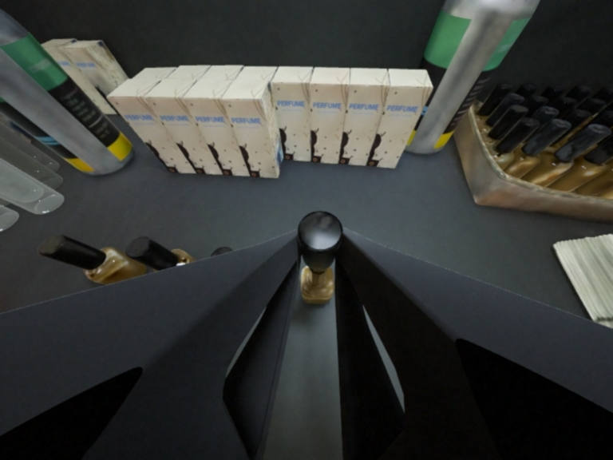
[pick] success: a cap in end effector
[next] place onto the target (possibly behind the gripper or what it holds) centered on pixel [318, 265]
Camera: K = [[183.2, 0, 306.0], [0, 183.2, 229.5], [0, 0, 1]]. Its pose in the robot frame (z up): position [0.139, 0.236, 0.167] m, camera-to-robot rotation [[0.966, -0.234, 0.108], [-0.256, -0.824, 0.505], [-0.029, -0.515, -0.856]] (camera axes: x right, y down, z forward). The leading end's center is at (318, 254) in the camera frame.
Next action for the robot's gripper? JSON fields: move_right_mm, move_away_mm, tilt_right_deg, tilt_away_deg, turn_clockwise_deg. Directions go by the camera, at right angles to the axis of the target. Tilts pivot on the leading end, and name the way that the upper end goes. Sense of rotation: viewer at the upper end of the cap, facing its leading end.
{"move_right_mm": 0.3, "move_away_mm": 3.3, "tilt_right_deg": 0, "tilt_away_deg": 7, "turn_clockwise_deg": 0}

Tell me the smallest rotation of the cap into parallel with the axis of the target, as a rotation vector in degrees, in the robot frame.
[-7, 2, 0]

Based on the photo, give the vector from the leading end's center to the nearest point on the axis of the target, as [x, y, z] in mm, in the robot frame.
[1.4, 3.0, 0.0]

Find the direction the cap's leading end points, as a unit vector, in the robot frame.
[0.04, 0.12, -0.99]

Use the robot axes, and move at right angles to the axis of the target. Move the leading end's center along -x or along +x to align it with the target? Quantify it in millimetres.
+x, 1.4 mm

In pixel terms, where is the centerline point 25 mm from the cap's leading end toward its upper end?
(319, 235)

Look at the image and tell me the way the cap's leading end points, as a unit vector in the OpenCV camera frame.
[0.04, 0.41, 0.91]

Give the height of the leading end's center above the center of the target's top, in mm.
23.9 mm

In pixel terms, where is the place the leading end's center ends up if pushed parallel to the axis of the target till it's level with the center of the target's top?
(317, 270)

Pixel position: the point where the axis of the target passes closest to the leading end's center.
(319, 248)
